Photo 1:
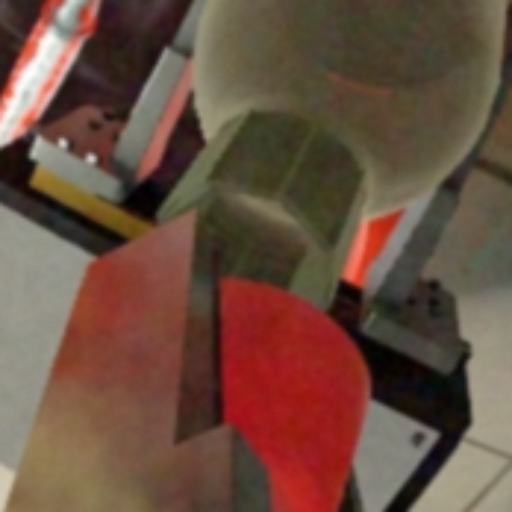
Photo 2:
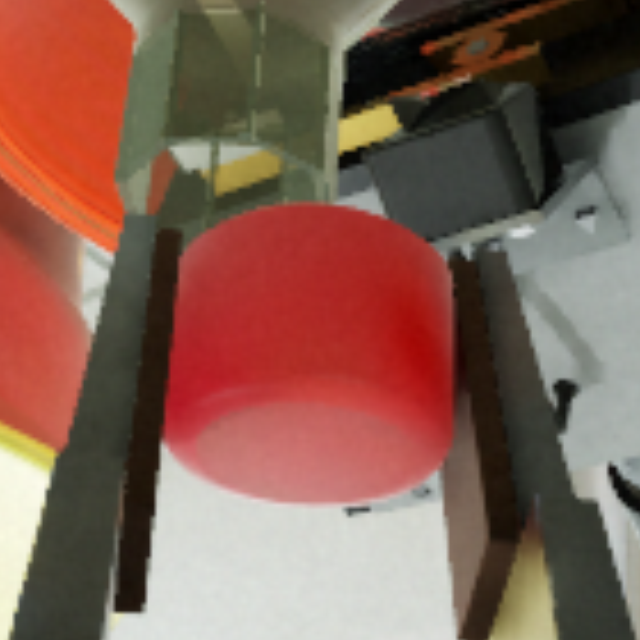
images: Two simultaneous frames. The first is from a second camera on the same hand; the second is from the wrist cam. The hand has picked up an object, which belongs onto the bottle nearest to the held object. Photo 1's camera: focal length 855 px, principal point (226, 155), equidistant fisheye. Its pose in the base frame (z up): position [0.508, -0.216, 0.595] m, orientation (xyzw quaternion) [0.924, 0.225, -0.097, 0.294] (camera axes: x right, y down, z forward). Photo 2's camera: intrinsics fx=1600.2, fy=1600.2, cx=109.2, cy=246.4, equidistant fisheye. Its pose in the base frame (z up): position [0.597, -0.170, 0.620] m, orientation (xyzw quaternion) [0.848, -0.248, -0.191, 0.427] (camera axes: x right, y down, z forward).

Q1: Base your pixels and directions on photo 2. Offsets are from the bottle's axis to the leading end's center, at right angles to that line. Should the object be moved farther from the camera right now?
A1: No
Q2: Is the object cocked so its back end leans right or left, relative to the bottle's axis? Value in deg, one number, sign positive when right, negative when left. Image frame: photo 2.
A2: 0
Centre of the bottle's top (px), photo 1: (242, 262)
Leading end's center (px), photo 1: (256, 361)
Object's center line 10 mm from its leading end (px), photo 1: (232, 416)
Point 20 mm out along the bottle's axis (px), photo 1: (191, 365)
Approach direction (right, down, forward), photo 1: [0.31, -0.50, 0.81]
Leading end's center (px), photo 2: (314, 273)
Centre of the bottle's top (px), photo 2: (224, 202)
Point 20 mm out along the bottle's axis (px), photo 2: (211, 351)
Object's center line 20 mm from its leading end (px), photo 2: (306, 431)
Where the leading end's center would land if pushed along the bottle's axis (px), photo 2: (317, 219)
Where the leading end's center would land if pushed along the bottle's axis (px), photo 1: (272, 324)
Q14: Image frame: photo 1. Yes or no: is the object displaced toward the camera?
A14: No
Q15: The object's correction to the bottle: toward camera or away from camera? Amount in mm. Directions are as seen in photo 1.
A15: Toward camera, 8.3 mm.
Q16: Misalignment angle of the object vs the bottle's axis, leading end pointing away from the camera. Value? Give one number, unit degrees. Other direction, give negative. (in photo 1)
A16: -1
